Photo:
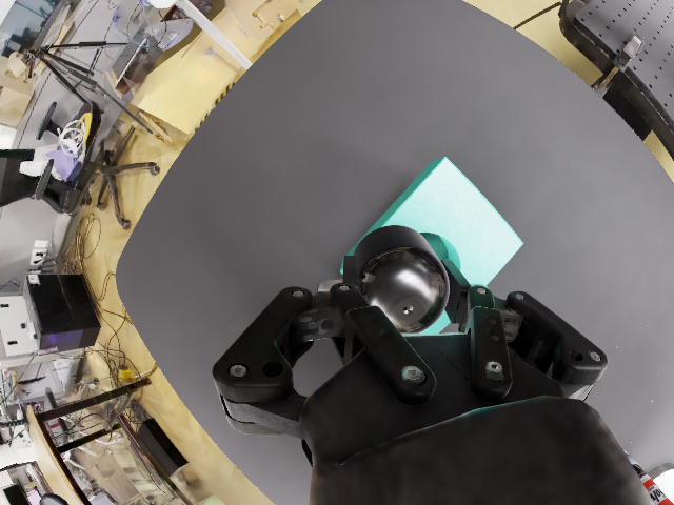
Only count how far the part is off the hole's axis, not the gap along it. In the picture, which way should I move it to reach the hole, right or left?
right

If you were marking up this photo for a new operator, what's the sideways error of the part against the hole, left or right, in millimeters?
Left, 21.6 mm

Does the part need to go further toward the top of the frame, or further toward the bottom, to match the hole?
Further toward the bottom

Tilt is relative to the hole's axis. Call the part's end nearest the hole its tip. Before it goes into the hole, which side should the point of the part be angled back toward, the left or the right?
It should be angled back toward the right.

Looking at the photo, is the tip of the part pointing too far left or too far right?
It's pointing too far left.

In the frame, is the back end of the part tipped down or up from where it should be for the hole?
down
